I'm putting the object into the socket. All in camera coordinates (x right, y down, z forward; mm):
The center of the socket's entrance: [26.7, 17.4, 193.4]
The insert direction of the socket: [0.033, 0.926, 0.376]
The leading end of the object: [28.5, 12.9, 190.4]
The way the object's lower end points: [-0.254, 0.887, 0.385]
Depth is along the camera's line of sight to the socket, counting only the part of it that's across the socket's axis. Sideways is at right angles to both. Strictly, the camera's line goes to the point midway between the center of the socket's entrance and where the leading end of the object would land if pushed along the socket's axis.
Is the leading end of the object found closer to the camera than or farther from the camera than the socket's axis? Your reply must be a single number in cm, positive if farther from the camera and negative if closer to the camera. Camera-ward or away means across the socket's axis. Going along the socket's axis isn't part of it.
-0.08
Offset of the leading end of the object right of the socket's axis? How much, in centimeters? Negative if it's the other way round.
0.21
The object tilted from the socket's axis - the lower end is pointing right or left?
Left
